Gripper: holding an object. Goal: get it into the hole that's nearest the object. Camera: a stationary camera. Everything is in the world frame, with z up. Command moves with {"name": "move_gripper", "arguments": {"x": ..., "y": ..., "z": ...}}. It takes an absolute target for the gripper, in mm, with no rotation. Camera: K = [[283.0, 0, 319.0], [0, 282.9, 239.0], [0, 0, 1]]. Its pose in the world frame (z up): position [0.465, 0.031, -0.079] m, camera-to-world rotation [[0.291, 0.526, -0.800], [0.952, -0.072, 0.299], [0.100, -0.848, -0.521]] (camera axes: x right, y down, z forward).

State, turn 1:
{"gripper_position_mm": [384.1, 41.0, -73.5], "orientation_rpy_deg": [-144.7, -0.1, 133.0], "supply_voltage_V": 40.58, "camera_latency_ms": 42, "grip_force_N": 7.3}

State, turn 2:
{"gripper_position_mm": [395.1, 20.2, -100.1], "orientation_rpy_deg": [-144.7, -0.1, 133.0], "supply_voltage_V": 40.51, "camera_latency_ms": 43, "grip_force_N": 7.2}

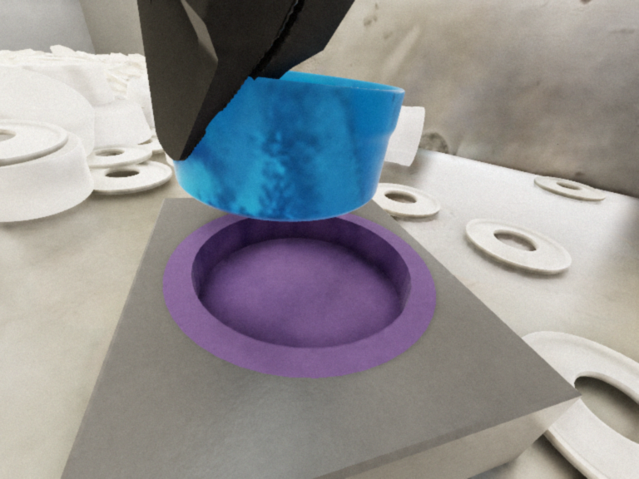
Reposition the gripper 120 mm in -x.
{"name": "move_gripper", "arguments": {"x": 275.1, "y": 20.2, "z": -100.1}}
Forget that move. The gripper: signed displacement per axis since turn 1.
[11.0, -20.8, -26.6]
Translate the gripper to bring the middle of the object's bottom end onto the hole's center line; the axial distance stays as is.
{"name": "move_gripper", "arguments": {"x": 412.1, "y": 24.6, "z": -100.1}}
